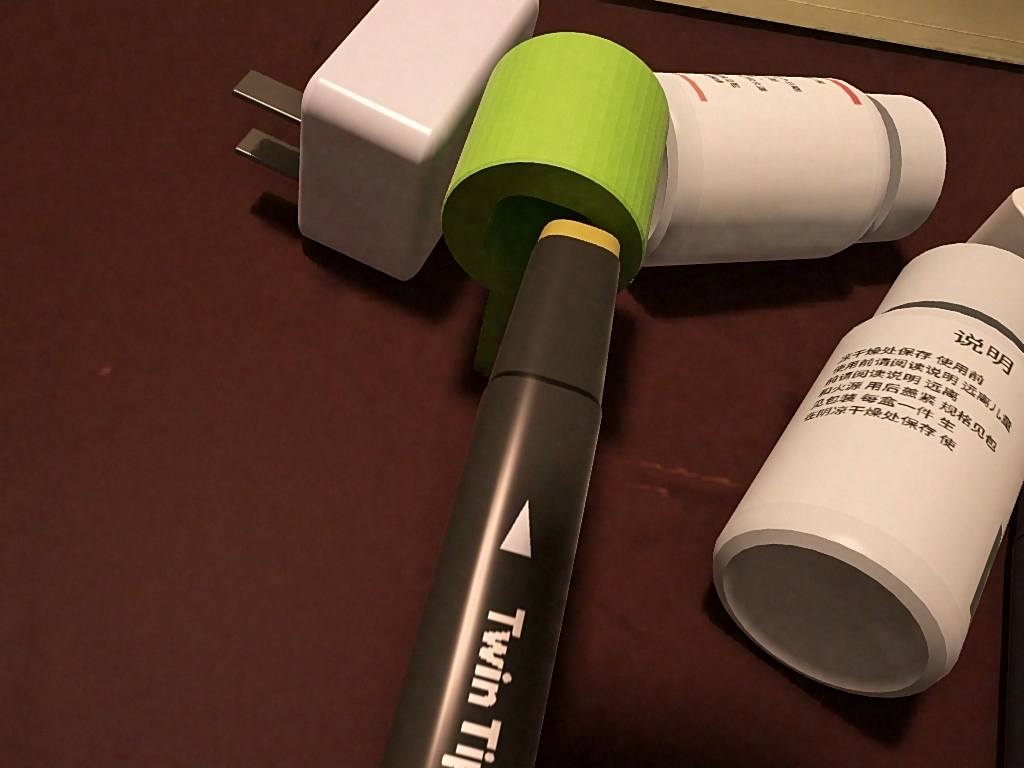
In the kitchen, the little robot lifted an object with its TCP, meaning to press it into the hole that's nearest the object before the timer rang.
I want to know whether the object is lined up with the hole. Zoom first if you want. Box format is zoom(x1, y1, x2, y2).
zoom(370, 100, 850, 580)
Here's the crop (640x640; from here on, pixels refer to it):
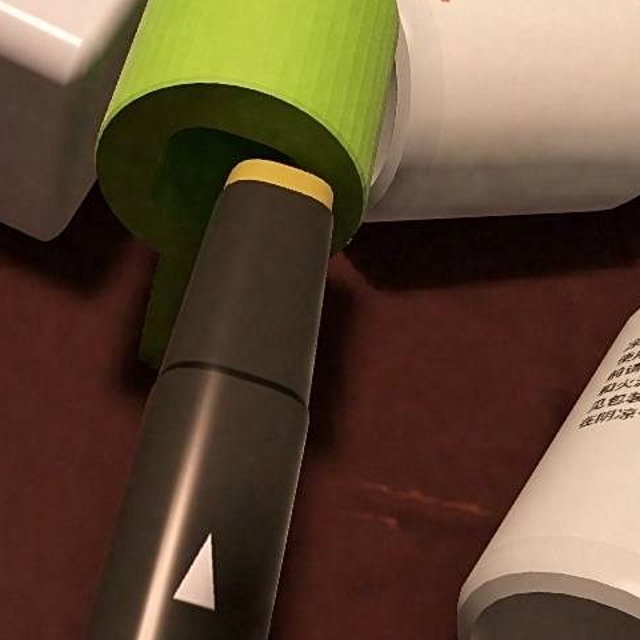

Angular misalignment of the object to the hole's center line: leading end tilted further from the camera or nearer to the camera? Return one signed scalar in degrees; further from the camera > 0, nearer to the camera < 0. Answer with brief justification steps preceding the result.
Leading end at (277, 194)
30 mm back along its center line: (216, 453)
If it were straight, that would be at (218, 436)
The difference has a component of 18.7 px further from the camera
At about 5.87 px/mm, that's 18.7 / 5.87 = 3.2 mm
Its back end leans asin(3.2 / 30) = 6° that way, so its leading end points nearer to the camera
Answer: -6

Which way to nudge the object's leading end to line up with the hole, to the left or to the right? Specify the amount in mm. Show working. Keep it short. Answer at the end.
Leading end at (277, 194), hole at (227, 189)
Gap along the axis ≈ 1.9 mm
Pushed straight in, it lands at (281, 180)
Its miss has a component of 49.7 px to the right
Scale that way ≈ 9.62 px/mm
Offset = 49.7 / 9.62 = 5.2 mm
Answer: 5.2 mm left

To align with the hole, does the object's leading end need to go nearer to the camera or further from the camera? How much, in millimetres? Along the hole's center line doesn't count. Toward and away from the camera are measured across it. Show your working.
Leading end at (277, 194), hole at (227, 189)
Gap along the axis ≈ 1.9 mm
Pushed straight in, it lands at (281, 180)
Its miss has a component of 21.6 px nearer to the camera
Scale that way ≈ 6.7 px/mm
Offset = 21.6 / 6.7 = 3.2 mm
Answer: 3.2 mm further
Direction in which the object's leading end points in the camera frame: [0.22, -0.85, 0.47]
